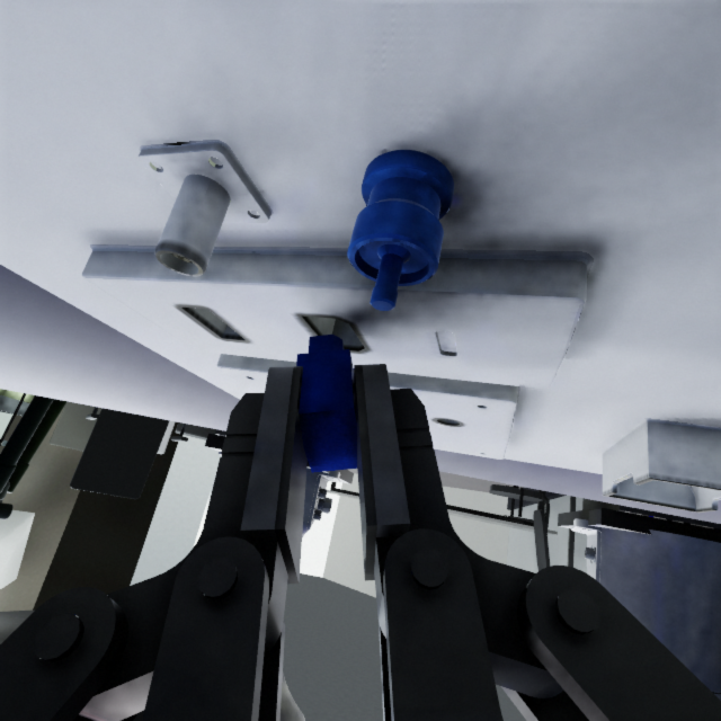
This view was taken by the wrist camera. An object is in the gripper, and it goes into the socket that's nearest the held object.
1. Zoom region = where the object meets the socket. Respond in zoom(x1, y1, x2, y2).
zoom(220, 290, 420, 490)
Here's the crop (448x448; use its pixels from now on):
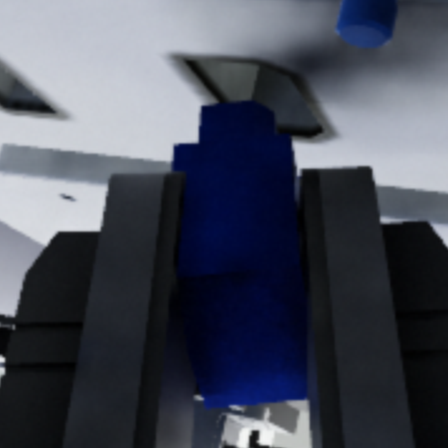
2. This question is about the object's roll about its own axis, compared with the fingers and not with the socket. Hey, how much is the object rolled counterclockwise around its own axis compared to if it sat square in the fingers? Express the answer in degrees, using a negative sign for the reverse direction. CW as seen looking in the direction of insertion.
6
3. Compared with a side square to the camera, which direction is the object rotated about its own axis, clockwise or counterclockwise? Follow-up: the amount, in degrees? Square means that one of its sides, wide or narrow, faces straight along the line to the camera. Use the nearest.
8 deg counterclockwise
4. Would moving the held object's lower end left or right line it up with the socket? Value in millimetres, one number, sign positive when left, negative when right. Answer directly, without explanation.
-0.1
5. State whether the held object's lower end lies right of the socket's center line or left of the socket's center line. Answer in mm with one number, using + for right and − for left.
-0.1
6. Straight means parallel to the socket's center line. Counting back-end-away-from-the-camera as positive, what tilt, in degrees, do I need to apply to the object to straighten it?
30 degrees
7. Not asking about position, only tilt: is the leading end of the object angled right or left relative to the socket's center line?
left
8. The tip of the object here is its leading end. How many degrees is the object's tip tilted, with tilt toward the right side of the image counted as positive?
-10°
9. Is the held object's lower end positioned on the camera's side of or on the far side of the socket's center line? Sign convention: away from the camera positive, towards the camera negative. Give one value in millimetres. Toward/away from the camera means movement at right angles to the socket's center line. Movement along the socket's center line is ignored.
0.0
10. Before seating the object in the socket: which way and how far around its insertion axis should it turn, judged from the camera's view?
counterclockwise 8°
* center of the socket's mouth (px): [260, 102]
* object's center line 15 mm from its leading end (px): [248, 256]
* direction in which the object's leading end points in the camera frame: [-0.06, -0.68, 0.73]
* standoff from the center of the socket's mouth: 6.8 mm
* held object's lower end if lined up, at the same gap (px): [247, 156]
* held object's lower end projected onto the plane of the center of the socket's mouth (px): [260, 102]
